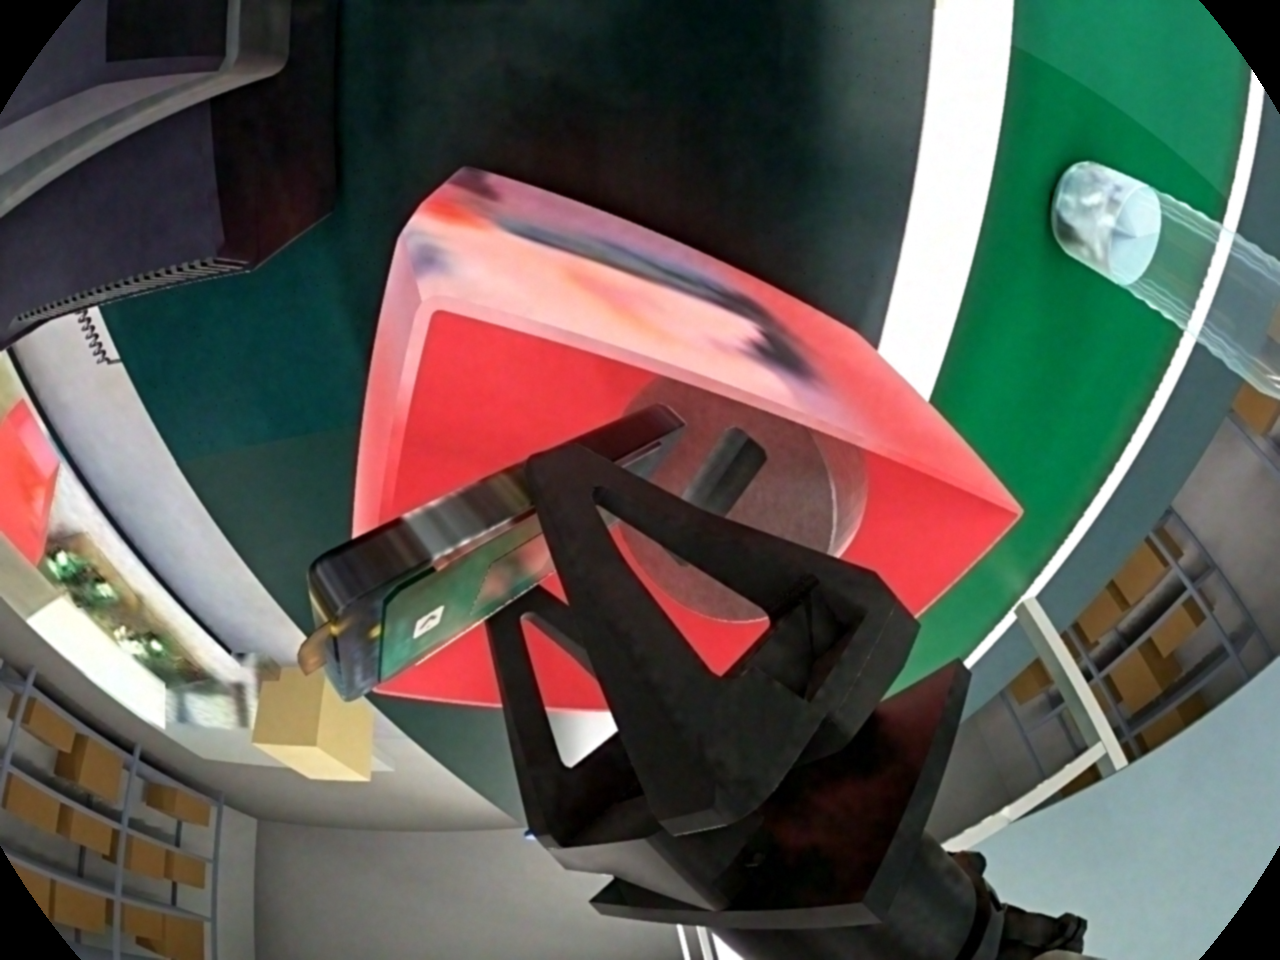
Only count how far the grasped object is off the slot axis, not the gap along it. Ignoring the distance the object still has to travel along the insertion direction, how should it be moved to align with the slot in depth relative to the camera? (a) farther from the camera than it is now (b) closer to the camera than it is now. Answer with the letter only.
b
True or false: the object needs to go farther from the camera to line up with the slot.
False
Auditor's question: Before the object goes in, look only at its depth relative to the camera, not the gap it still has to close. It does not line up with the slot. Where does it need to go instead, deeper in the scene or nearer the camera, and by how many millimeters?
Nearer the camera, 7 mm
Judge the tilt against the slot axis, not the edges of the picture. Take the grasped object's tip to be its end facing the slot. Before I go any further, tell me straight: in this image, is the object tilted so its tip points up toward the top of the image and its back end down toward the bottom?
Yes
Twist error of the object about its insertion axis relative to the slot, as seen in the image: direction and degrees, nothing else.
clockwise 6°
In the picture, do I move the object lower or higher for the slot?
Move it lower in the picture.
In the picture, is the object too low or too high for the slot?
It's too high in the picture.
